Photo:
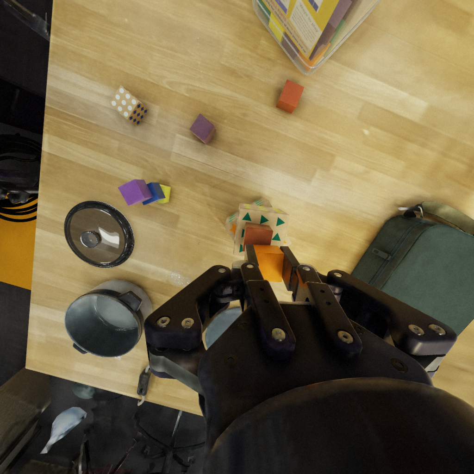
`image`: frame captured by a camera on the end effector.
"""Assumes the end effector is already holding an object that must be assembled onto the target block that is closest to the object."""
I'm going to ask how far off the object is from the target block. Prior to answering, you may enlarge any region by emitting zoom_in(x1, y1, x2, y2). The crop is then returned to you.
zoom_in(210, 210, 320, 320)
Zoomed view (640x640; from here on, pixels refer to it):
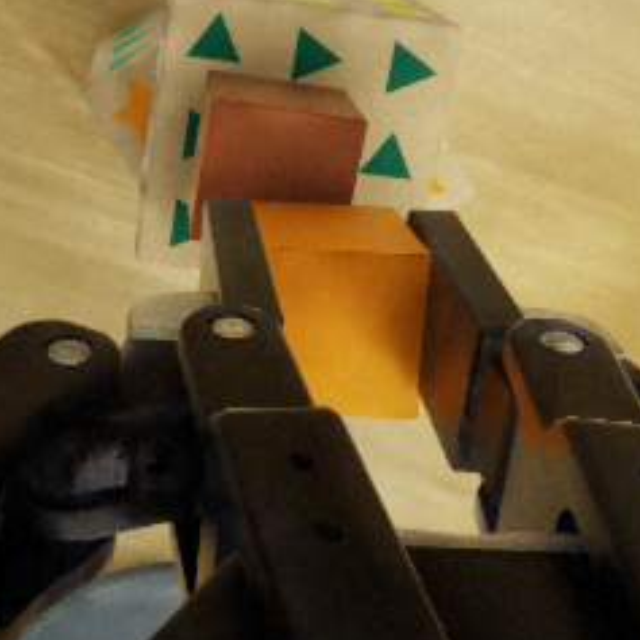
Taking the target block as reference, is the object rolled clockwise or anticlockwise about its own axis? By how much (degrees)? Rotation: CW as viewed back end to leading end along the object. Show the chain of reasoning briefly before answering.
Across its leading end, its midline runs from [234, 274] to [387, 280]
Matched to the target block, that would run from [235, 266] to [386, 287]
So it's rolled about 6° anticlockwise
=> 6 degrees anticlockwise
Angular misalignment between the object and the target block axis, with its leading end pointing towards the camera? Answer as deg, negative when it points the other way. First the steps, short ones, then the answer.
Leading end at [311, 277]
20 mm back along its center line: [333, 321]
If it were straight, that would be at [327, 327]
The difference has a component of 3.6 px nearer to the camera
At about 6.25 px/mm, that's 3.6 / 6.25 = 0.6 mm
Its back end leans asin(0.6 / 20) = 2° that way, so its leading end points further from the camera
=> -2
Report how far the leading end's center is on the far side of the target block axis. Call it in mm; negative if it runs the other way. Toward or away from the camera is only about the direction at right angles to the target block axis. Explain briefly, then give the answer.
Leading end at [311, 277], target block at [277, 182]
Gap along the axis ≈ 3.4 mm
Pushed straight on, it lands at [308, 269]
Its miss has a component of 92.8 px further from the camera
Scale that way ≈ 5.69 px/mm
Offset = 92.8 / 5.69 = 16.3 mm
=> 16.3
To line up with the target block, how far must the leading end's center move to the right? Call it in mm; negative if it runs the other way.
-0.5
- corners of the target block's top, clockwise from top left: [212, 97], [370, 120], [340, 263], [188, 241]
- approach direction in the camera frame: [0.01, -0.27, 0.96]
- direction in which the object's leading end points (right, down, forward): [-0.02, -0.22, 0.97]
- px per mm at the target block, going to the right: 6.1
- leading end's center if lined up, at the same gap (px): [279, 188]
